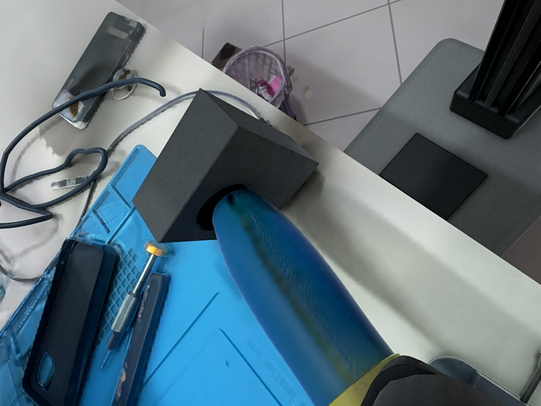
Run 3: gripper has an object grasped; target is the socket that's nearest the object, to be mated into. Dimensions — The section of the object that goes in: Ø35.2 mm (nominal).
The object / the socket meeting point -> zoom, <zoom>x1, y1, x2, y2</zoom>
<zoom>130, 136, 400, 406</zoom>
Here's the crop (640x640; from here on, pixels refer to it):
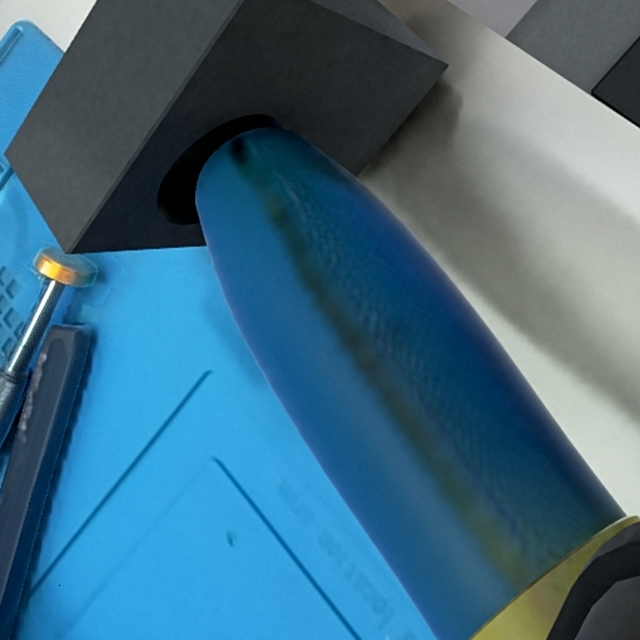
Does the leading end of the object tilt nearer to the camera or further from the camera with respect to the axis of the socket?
further
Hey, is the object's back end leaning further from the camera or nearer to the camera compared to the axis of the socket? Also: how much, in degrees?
nearer, 13 degrees
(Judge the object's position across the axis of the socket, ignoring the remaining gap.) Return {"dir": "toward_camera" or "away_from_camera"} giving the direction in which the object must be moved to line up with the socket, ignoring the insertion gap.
{"dir": "toward_camera"}
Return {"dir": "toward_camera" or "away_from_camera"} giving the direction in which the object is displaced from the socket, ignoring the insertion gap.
{"dir": "away_from_camera"}
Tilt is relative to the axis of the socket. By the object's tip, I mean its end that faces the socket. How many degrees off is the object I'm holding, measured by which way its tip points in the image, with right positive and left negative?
3°
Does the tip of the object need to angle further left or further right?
Further left
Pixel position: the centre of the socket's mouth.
[224, 171]
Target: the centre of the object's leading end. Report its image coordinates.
[249, 172]
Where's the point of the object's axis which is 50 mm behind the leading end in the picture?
[357, 326]
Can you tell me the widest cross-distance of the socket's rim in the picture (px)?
151 px
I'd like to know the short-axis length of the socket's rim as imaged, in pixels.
76 px
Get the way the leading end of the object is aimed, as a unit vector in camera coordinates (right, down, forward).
[-0.50, -0.60, 0.62]
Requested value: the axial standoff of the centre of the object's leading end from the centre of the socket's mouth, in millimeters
3.4 mm
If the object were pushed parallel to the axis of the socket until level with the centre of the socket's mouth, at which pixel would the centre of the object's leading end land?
[241, 162]
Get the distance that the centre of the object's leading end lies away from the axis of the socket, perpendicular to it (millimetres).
5.0 mm
